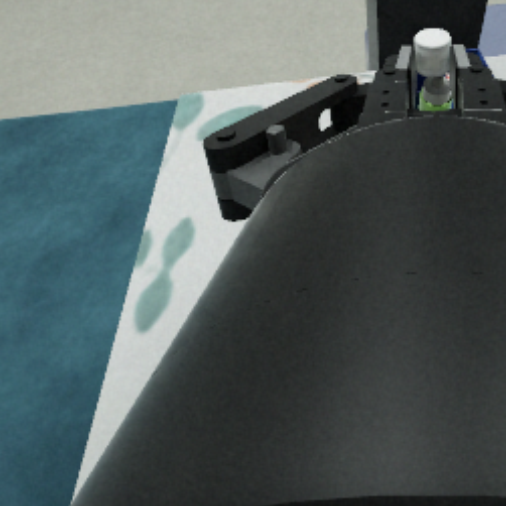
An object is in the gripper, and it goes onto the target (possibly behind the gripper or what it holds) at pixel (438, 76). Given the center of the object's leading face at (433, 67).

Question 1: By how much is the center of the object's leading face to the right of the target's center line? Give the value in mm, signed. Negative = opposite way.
-3.3
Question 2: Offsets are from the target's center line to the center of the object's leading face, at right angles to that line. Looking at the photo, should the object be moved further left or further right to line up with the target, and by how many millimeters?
Further right, 3.3 mm
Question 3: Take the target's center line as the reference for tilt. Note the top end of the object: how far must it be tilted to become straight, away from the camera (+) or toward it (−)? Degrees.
-8°
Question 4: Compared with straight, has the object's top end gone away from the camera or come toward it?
Away
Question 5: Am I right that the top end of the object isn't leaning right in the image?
Yes
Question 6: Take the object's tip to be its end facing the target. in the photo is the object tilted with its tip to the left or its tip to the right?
right
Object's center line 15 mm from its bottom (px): (432, 42)
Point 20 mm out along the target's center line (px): (442, 46)
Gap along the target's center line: 4.3 mm
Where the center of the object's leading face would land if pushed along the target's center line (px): (432, 73)
